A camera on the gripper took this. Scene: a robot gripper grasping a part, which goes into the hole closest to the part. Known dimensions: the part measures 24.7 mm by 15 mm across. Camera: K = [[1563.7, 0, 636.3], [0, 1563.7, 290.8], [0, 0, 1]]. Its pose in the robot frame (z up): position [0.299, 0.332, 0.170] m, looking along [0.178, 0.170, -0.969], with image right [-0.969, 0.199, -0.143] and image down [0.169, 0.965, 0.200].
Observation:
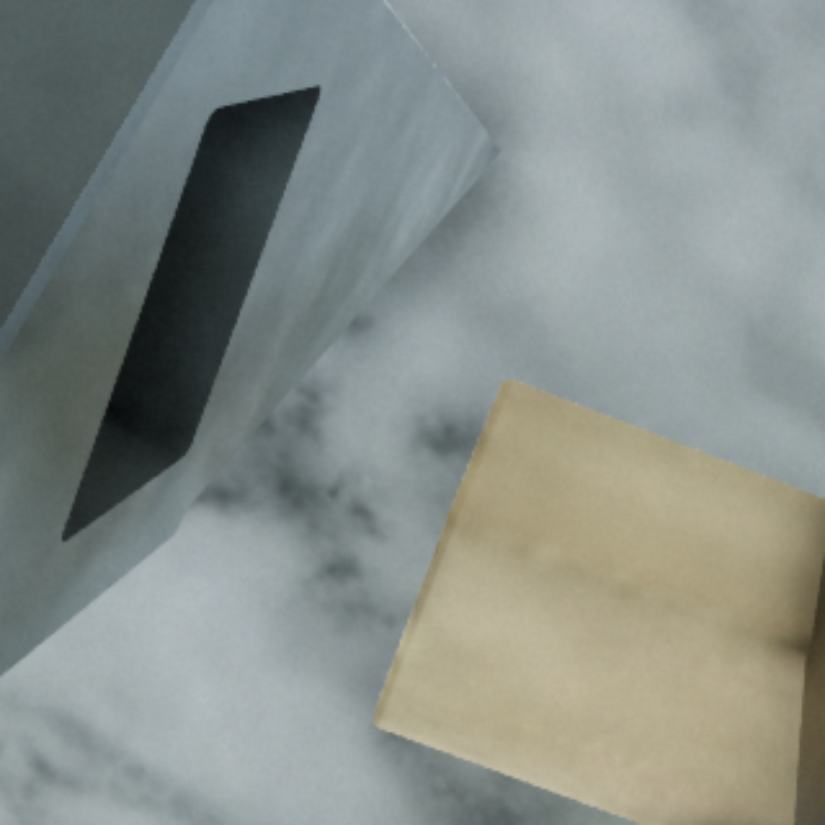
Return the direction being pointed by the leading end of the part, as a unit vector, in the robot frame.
[0.83, -0.54, 0.11]
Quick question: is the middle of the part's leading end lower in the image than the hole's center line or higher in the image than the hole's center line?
Lower
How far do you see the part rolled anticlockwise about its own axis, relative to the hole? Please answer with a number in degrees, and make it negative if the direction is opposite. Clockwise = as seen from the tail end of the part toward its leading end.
23
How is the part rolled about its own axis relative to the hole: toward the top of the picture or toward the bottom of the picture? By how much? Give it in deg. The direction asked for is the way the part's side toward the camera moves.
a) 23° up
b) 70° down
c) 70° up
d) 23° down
d
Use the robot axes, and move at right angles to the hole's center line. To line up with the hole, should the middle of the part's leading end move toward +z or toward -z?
+z
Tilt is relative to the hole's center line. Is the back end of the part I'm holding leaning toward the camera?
No.
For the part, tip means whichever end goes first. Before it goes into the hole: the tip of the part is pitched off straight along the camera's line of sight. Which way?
Toward the lens
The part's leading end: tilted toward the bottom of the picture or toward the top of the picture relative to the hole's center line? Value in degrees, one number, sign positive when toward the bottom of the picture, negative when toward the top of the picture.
4
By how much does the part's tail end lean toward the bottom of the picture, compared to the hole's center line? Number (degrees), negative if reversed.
-4
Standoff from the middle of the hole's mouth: 17.5 mm
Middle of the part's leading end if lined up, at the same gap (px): (457, 421)
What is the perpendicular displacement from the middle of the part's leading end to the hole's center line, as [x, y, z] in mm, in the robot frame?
[-9.3, -13.5, 16.7]
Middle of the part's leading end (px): (435, 552)
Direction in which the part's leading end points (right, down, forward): [-0.93, -0.36, -0.05]
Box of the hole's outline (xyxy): [57, 84, 323, 547]
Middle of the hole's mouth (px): (198, 302)
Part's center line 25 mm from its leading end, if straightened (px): (747, 696)
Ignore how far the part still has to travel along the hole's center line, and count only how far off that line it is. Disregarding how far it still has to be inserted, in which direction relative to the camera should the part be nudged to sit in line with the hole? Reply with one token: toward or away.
toward
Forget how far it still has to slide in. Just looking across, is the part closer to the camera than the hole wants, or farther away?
farther away
